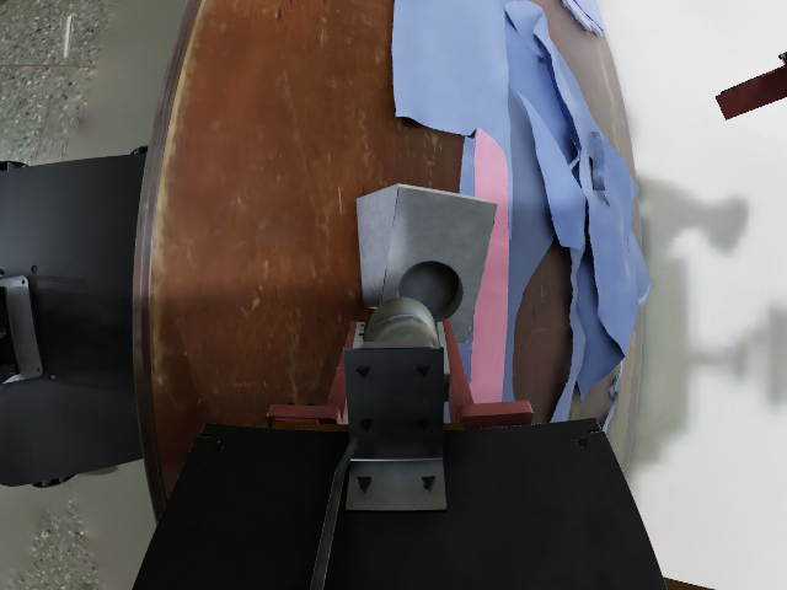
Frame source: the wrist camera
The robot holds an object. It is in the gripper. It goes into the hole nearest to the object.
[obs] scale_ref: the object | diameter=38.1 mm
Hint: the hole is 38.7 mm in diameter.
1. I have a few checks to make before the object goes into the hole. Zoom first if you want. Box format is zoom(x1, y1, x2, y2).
zoom(320, 180, 540, 400)
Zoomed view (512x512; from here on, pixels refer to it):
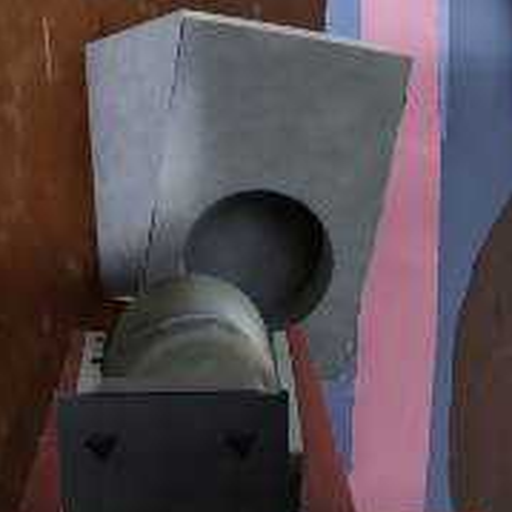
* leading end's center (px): (190, 346)
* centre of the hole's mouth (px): (257, 265)
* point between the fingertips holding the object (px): (189, 364)
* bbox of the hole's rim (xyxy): [179, 189, 333, 336]
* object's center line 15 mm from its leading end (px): (190, 366)
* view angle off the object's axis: 18°
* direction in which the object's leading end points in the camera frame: [0.03, -0.22, 0.98]
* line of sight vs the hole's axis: 19°
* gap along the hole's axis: 0.75 cm
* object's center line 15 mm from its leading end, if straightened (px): (191, 372)
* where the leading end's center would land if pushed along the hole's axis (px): (190, 335)
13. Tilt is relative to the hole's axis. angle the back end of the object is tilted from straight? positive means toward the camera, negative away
+6°
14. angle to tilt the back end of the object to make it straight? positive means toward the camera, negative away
-6°
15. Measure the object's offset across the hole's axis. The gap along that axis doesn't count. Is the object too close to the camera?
No.
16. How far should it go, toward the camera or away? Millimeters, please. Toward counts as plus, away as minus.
+16.7 mm
